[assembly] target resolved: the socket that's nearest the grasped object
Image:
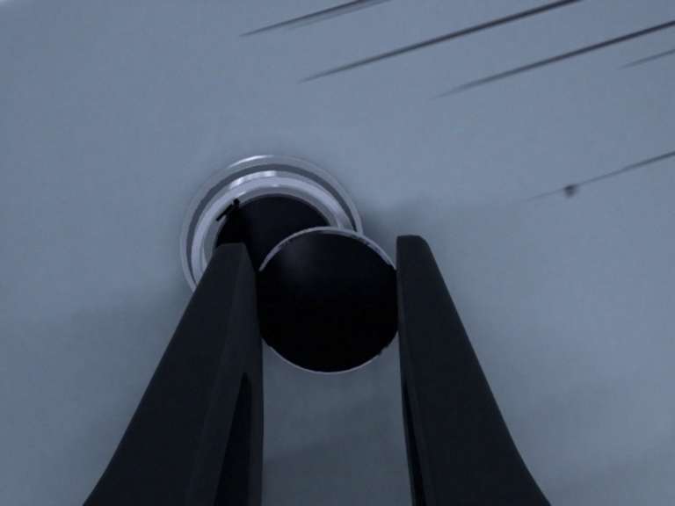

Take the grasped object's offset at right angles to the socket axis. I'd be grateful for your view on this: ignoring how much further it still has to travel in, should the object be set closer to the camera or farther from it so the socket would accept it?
closer
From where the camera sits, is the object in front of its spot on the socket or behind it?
behind
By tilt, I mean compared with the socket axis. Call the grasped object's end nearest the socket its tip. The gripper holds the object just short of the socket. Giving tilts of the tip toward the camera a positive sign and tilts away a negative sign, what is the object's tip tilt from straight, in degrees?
-4°
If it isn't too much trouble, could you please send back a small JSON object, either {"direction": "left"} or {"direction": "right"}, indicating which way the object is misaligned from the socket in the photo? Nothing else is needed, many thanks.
{"direction": "right"}
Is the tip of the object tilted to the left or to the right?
The tip is tilted to the right.
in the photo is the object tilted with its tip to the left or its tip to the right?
right
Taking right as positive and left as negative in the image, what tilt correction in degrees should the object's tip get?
-9°
